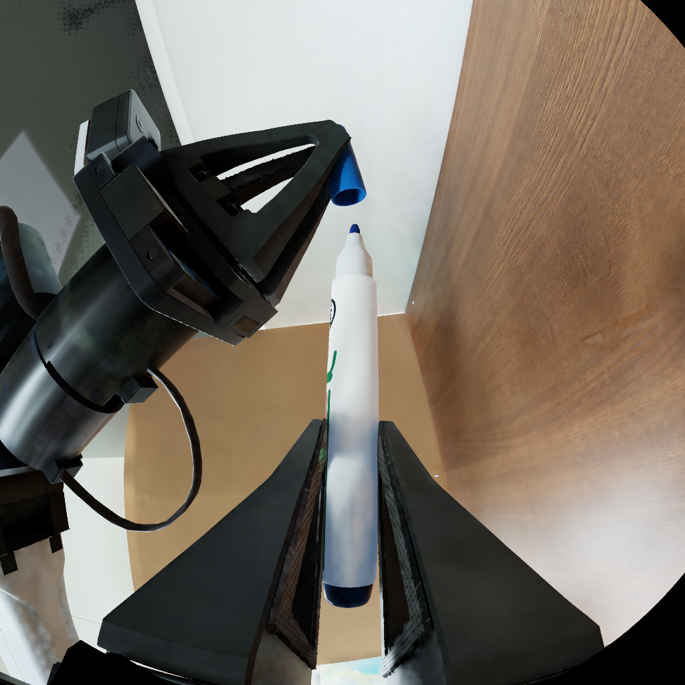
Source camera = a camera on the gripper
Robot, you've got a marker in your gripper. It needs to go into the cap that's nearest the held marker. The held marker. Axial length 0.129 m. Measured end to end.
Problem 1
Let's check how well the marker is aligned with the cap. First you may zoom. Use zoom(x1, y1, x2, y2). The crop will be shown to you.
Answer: zoom(270, 130, 420, 280)
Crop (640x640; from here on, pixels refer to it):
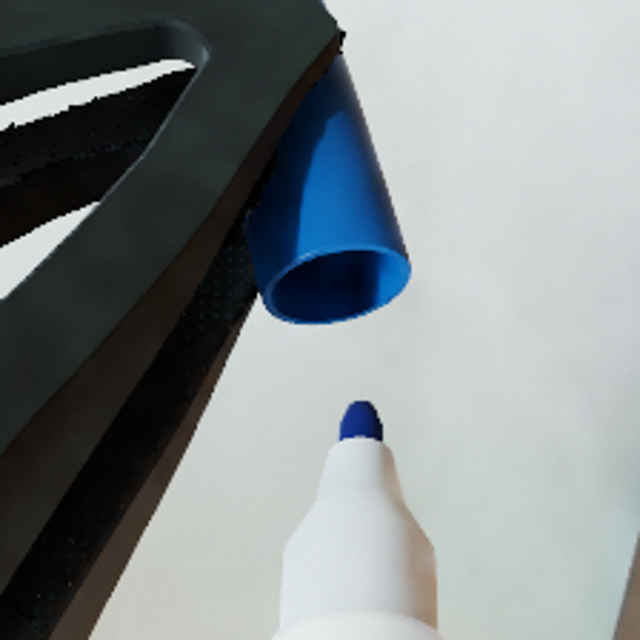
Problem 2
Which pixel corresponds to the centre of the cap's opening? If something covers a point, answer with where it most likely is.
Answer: (337, 286)
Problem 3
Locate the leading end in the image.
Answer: (361, 403)
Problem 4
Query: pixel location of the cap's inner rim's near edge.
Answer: (328, 253)
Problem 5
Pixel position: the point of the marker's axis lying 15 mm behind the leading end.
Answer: (359, 534)
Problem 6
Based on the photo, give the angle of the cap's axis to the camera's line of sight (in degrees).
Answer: 60
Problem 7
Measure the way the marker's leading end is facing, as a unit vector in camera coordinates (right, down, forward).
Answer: [0.03, -0.93, 0.37]
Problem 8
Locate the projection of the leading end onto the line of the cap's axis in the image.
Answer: (377, 438)
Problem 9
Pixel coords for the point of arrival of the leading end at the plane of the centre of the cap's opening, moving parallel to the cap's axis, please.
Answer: (319, 246)
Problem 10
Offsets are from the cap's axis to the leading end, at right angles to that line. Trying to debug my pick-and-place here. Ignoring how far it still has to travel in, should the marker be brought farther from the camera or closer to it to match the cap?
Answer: Farther
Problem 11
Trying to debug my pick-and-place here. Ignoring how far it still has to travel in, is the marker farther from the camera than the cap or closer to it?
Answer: Closer
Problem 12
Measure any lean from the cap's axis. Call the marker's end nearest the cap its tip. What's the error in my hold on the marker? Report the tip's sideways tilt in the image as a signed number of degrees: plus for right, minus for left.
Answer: 11°
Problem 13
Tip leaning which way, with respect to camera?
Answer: Away from the camera.
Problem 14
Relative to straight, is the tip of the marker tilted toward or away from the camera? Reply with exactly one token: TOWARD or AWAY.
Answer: AWAY
